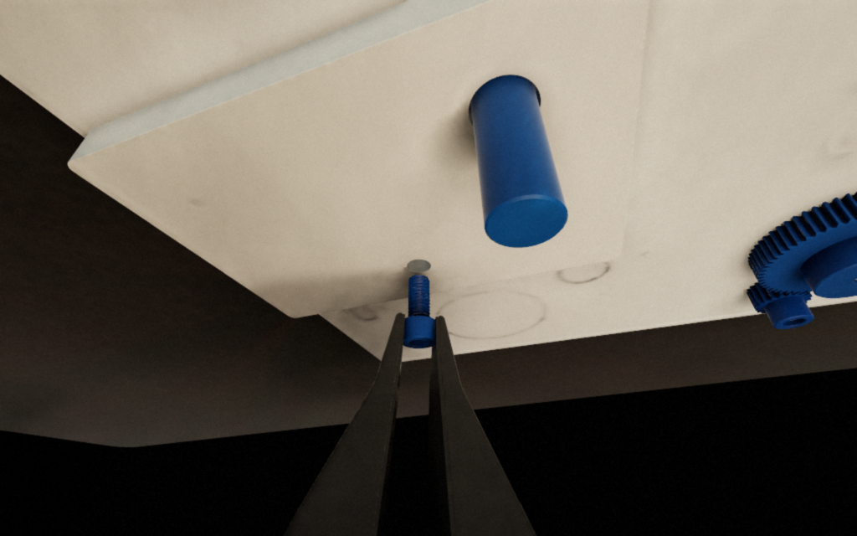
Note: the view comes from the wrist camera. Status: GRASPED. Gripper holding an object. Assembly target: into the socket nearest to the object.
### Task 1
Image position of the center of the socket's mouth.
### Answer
[419, 266]
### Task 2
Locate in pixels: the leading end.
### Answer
[419, 279]
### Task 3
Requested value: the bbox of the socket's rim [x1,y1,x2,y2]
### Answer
[407, 259, 430, 272]
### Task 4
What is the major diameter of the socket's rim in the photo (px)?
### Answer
23 px
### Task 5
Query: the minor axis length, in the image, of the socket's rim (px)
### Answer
13 px
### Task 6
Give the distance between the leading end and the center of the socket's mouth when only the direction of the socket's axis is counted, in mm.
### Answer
6.4 mm
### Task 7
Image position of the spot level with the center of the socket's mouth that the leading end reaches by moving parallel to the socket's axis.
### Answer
[419, 265]
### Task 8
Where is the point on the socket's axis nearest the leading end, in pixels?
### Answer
[418, 280]
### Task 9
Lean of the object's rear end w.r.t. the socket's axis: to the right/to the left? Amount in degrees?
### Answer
0°
